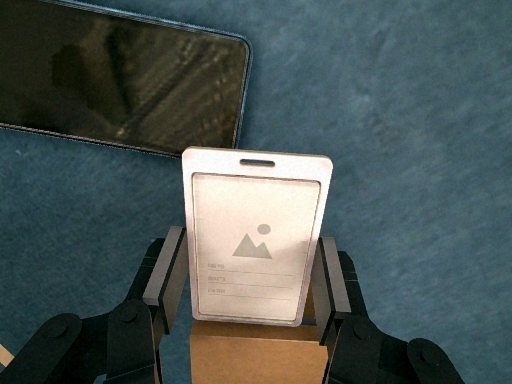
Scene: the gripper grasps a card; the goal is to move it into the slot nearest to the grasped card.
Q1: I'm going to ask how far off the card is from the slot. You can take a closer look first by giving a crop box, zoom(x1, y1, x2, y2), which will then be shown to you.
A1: zoom(60, 114, 330, 384)
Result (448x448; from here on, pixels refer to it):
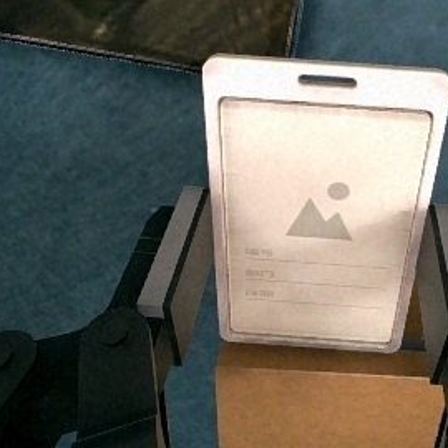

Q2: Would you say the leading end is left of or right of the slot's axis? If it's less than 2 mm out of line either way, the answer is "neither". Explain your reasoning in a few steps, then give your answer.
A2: Leading end at (309, 342), slot at (346, 341)
Gap along the axis ≈ 1.7 mm
Pushed straight in, it lands at (309, 346)
Its miss has a component of 36.4 px left
Scale that way ≈ 3.16 px/mm
Offset = 36.4 / 3.16 = 11.5 mm
So: left

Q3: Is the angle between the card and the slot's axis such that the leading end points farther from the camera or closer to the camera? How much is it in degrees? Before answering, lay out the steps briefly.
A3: Leading end at (309, 342)
50 mm back along its center line: (318, 217)
If it were straight, that would be at (314, 200)
The difference has a component of 14.7 px closer to the camera
At about 1.86 px/mm, that's 14.7 / 1.86 = 7.9 mm
Its rear end leans asin(7.9 / 50) = 9° that way, so its leading end points farther from the camera
So: farther, 9 deg

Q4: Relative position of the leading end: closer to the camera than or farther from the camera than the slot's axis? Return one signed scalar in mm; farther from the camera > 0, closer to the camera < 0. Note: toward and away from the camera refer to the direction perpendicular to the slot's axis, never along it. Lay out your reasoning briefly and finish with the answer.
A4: Leading end at (309, 342), slot at (346, 341)
Gap along the axis ≈ 1.7 mm
Pushed straight in, it lands at (309, 346)
Its miss has a component of 7.8 px closer to the camera
Scale that way ≈ 2.37 px/mm
Offset = 7.8 / 2.37 = 3.3 mm
So: -3.3

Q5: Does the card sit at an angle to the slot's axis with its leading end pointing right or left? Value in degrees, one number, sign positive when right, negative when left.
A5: -2
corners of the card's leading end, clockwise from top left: (225, 330), (395, 342), (396, 354), (222, 342)
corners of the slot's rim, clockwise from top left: (259, 330), (433, 339), (436, 352), (257, 342)
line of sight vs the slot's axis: 47 deg
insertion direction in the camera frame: [-0.04, 0.93, 0.35]
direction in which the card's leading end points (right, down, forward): [-0.06, 0.87, 0.50]
